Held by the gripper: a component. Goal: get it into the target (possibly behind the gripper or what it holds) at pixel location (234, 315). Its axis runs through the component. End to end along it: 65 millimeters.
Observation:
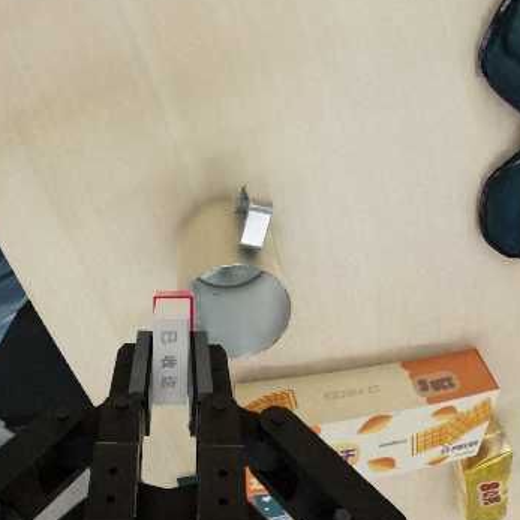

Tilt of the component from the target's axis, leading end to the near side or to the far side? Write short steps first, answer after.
If it were straight, the component would be seen about 37° from end-on
It's seen about 11° from end-on
Its back end leans 37 - 11 = 26° to the near side, so its leading end points to the far side
=> Far side
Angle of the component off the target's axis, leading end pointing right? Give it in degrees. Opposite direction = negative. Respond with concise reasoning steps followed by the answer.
Leading end at x=174, y=329
50 mm back along its center line: x=171, y=353
If it were straight, that would be at x=167, y=402
The difference has a component of 5.6 px right
At about 2.51 px/mm, that's 5.6 / 2.51 = 2.2 mm
Its back end leans asin(2.2 / 50) = 3° that way, so its leading end points left
=> -3
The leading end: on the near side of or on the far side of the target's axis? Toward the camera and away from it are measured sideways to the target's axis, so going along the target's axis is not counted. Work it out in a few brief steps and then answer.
Leading end at x=174, y=329, target at x=234, y=315
Gap along the axis ≈ 21.2 mm
Pushed straight in, it lands at x=176, y=304
Its miss has a component of 11.4 px to the near side
Scale that way ≈ 1.55 px/mm
Offset = 11.4 / 1.55 = 7.4 mm
=> Near side
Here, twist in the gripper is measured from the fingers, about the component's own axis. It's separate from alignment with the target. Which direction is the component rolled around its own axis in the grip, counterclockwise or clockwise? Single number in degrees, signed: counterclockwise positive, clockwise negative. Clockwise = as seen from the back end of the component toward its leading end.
1
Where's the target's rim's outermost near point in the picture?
x=235, y=265
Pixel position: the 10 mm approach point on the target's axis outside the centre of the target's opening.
x=235, y=326
